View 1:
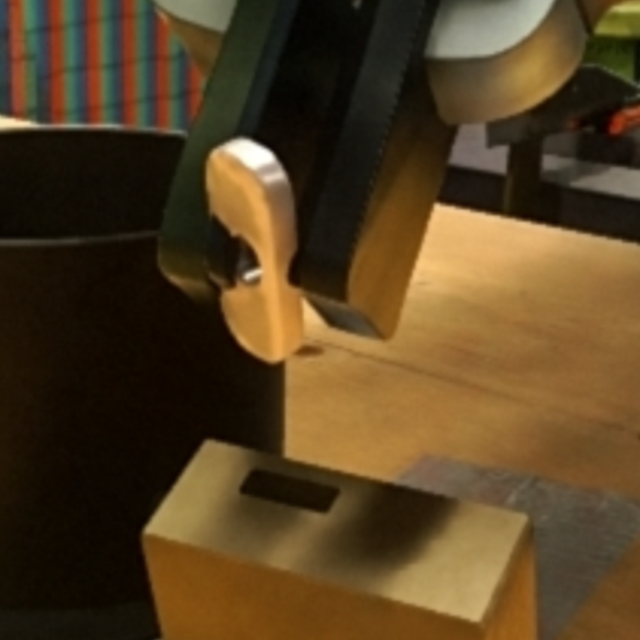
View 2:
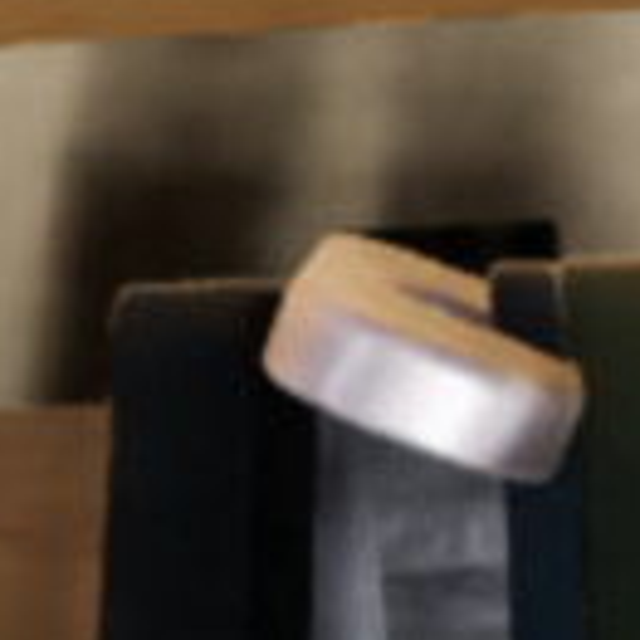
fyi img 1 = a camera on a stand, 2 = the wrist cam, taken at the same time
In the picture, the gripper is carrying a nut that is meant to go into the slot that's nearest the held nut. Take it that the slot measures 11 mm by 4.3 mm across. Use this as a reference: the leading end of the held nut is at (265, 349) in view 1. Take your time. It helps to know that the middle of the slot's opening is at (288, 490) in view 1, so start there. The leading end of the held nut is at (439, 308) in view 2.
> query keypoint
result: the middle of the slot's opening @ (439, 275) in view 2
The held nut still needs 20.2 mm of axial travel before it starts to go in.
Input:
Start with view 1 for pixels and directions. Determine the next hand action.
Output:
Twist the nut 25° anticlockwise, as seen from its tail end. Then guide it straight in.

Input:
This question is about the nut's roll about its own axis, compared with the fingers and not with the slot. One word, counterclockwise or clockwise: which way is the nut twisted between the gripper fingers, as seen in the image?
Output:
clockwise

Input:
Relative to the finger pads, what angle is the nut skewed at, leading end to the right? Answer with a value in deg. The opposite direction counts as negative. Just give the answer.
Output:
0
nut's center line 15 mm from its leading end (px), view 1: (253, 228)
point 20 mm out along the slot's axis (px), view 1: (269, 349)
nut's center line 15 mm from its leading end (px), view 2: (428, 358)
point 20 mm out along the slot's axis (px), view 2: (435, 318)
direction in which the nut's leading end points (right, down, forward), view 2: [0.05, -0.04, 1.00]
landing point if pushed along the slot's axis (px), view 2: (443, 267)
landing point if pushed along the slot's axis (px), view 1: (286, 492)
